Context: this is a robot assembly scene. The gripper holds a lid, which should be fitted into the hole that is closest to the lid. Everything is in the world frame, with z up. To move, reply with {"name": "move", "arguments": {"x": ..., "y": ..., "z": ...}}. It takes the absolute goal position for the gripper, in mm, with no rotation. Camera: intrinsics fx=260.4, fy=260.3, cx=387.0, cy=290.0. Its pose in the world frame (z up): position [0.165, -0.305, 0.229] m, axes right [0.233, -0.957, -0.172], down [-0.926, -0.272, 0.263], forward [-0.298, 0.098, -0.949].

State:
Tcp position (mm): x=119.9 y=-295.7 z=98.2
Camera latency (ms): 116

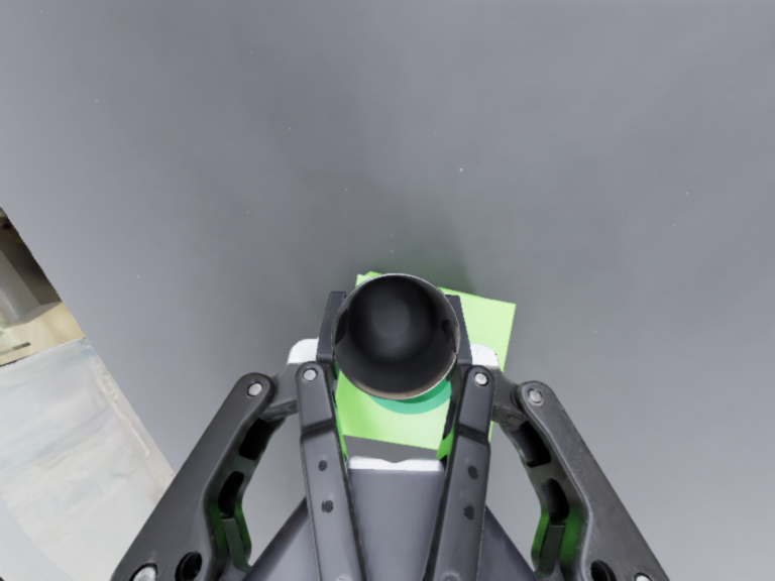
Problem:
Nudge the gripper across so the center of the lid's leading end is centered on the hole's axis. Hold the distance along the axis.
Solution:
{"name": "move", "arguments": {"x": 97.3, "y": -315.4, "z": 102.3}}
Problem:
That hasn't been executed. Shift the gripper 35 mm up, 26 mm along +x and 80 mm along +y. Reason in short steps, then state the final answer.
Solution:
Now at x=119.9 y=-295.7 z=98.2
Move by x=26.0 y=80.0 z=35.0
x: 119.9 + 26.0 = 145.9
y: -295.7 + 80.0 = -215.7
z: 98.2 + 35.0 = 133.2
Final answer: {"name": "move", "arguments": {"x": 145.9, "y": -215.7, "z": 133.2}}
